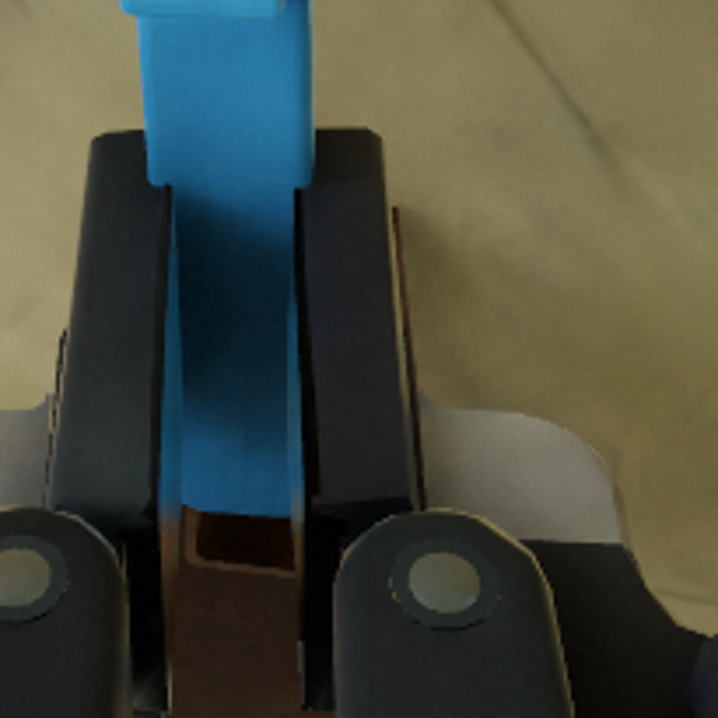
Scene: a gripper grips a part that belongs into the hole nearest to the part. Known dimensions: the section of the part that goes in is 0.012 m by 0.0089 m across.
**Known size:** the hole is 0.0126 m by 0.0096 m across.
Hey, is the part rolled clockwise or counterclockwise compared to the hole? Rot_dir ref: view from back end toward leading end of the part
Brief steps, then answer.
Across its leading end, its midline runs from (182, 472) to (315, 483)
Matched to the hole, that would run from (181, 478) to (315, 477)
So it's rolled about 6° clockwise
=> clockwise

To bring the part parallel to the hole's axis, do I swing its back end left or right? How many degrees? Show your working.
Leading end at (248, 477)
30 mm back along its center line: (236, 213)
If it were straight, that would be at (311, 219)
The difference has a component of 73.8 px left
At about 13.27 px/mm, that's 73.8 / 13.27 = 5.6 mm
Its back end leans asin(5.6 / 30) = 11° that way, so its leading end points right
=> right, 11°

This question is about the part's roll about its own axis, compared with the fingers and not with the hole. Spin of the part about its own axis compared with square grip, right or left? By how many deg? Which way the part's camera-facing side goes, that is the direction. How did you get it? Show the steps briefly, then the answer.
Across its leading end, its midline runs from (182, 472) to (315, 483)
Square in the fingers, that would run from (181, 477) to (315, 478)
So it's rolled about 5° left
=> left, 5°

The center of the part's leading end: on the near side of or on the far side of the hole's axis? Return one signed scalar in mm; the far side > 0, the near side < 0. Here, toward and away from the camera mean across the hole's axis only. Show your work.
Leading end at (248, 477), hole at (266, 523)
Gap along the axis ≈ 8.0 mm
Pushed straight in, it lands at (233, 536)
Its miss has a component of 22.4 px to the near side
Scale that way ≈ 8.95 px/mm
Offset = 22.4 / 8.95 = 2.5 mm
=> -2.5

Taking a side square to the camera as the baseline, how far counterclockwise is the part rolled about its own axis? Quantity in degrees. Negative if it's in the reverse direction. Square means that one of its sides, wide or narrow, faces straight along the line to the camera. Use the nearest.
-8
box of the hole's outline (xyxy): [196, 475, 338, 574]
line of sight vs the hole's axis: 40°
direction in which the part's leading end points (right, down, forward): [0.07, 0.81, 0.58]
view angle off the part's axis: 40°
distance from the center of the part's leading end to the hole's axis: 3.5 mm
